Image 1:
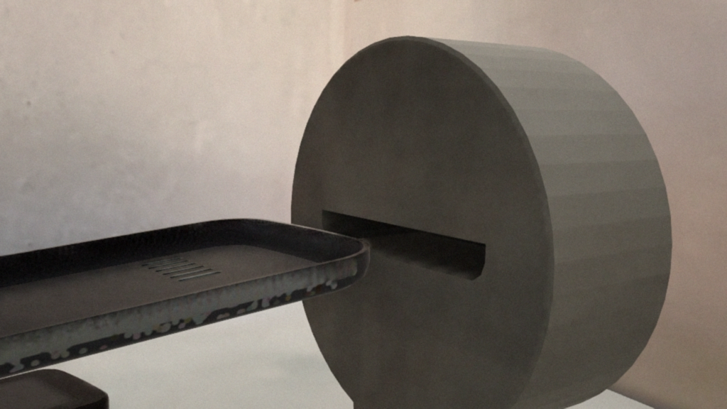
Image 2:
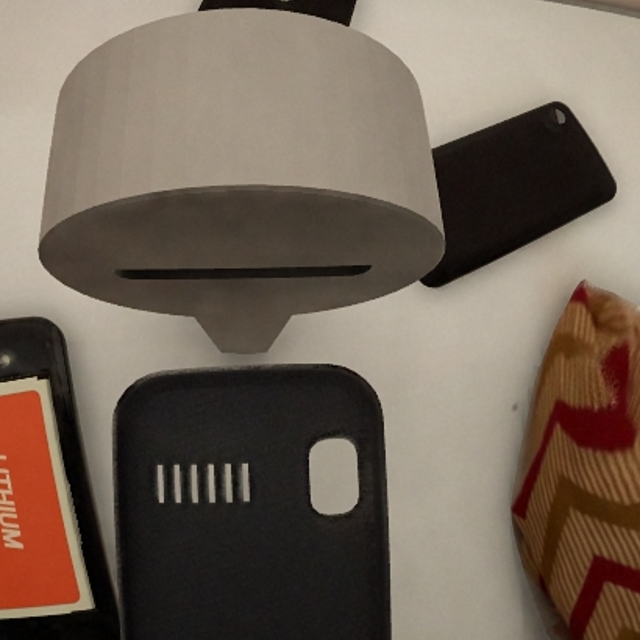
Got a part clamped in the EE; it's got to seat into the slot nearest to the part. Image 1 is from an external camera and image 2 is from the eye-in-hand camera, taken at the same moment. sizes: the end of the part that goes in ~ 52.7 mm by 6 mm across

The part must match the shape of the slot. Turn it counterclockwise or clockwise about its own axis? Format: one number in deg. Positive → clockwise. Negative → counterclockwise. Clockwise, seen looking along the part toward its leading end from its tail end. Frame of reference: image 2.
1
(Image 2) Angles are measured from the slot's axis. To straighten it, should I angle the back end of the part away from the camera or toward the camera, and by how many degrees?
Toward the camera, 5 degrees
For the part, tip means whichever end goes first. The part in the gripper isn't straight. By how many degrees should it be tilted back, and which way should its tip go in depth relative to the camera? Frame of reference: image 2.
5°, tip away from the camera
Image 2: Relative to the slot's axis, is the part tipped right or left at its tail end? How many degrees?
right, 1°
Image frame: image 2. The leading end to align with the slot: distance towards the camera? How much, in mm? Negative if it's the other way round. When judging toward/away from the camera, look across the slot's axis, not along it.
-2.2
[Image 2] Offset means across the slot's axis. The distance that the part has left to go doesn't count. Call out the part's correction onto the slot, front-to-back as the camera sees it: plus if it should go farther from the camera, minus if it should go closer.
+2.2 mm
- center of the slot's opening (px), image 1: (392, 241)
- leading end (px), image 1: (313, 240)
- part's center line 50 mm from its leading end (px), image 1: (43, 297)
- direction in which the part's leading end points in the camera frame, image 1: [0.79, -0.15, 0.59]
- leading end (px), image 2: (245, 365)
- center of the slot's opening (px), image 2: (242, 273)
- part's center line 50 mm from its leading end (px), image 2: (254, 609)
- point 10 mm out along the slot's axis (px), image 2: (242, 319)
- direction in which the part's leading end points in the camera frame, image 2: [-0.04, -0.94, 0.34]
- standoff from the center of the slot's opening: 19.9 mm
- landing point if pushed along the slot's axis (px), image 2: (243, 270)
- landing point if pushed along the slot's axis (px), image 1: (393, 231)
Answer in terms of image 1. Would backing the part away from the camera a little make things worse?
No
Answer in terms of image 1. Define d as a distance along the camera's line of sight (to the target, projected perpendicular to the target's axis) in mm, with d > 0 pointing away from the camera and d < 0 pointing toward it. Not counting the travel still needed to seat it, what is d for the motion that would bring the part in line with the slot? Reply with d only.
0.8
